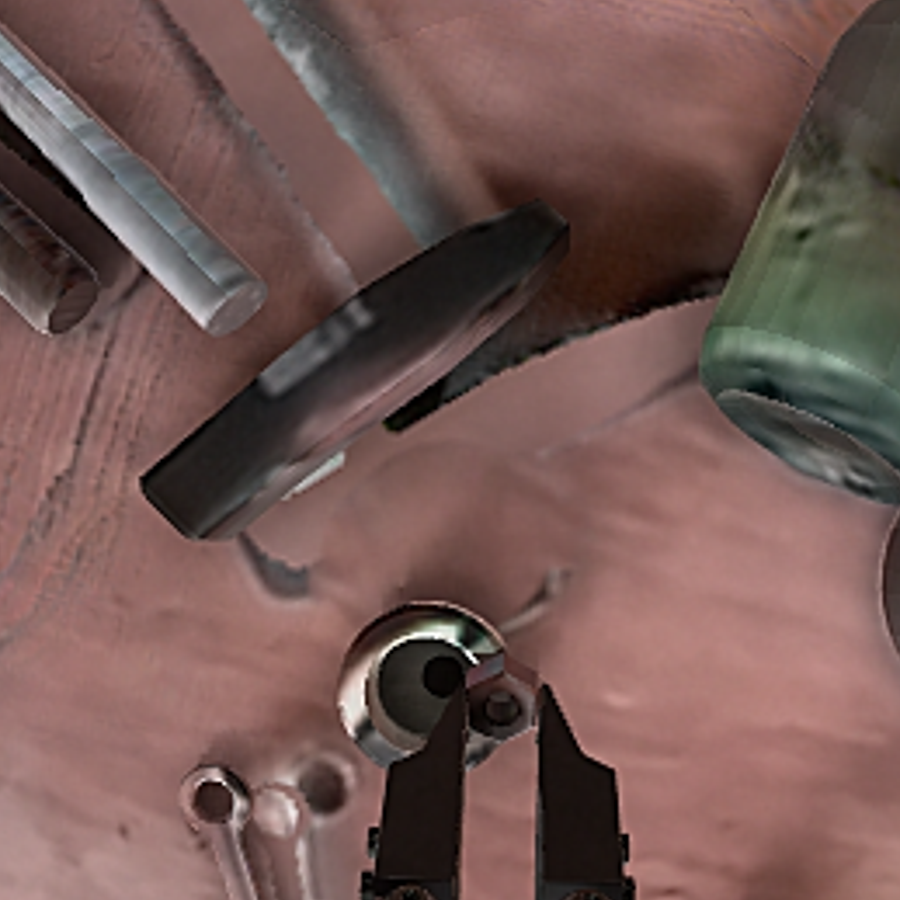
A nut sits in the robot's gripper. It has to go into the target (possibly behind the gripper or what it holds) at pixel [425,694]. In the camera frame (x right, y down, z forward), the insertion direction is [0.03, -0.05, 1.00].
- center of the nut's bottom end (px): (501, 687)
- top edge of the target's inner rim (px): (425, 634)
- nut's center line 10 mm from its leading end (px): (501, 709)
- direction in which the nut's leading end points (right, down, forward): [0.01, -0.33, 0.94]
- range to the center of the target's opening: 20.1 cm
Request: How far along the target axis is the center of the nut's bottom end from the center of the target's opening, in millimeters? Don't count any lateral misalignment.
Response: Hard to tell from nearly end-on: about 0 to 11 mm. A look from the side would help.
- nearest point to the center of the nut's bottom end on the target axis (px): (423, 699)
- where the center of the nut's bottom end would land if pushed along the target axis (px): (502, 683)
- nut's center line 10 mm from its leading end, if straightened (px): (500, 695)
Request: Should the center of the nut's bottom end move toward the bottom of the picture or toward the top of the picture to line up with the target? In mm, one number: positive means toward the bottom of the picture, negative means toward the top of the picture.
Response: 2.5
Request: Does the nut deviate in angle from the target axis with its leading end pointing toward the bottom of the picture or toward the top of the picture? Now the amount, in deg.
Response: 17° up
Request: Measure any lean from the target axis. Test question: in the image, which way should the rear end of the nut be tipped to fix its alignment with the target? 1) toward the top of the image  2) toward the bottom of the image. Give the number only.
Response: 1
